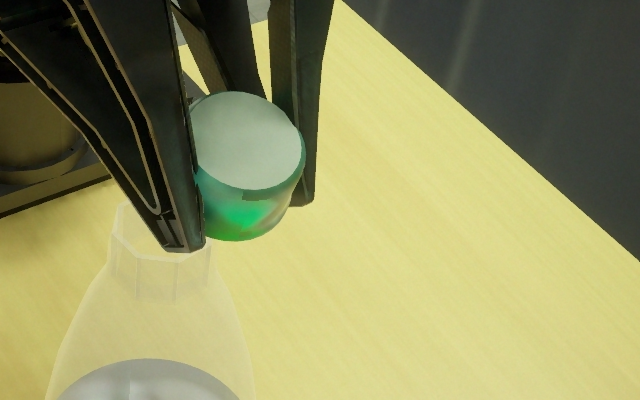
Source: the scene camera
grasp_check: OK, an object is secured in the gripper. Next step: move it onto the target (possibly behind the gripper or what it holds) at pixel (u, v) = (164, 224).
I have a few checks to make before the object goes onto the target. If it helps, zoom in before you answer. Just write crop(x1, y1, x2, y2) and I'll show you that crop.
crop(20, 20, 400, 400)
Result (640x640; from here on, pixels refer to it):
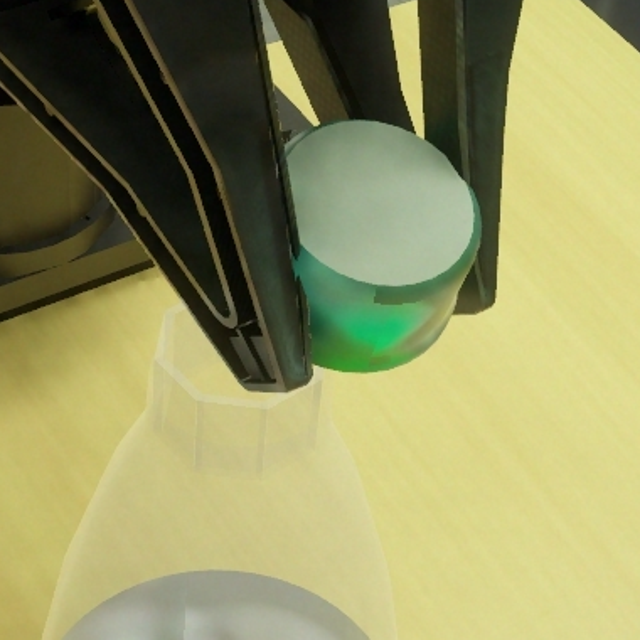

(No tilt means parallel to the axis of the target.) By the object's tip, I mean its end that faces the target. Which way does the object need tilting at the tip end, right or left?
Right

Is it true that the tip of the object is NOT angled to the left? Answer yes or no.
no

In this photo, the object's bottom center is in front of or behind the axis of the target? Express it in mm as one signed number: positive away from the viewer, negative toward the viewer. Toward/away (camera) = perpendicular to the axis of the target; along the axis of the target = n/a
9.7

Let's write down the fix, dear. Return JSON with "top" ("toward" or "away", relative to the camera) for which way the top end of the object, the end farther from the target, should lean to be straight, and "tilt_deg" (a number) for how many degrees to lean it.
{"top": "away", "tilt_deg": 12}
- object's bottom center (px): (345, 275)
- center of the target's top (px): (243, 344)
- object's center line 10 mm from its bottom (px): (362, 236)
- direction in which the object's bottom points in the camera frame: [-0.29, 0.53, 0.80]
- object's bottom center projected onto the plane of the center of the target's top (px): (342, 304)
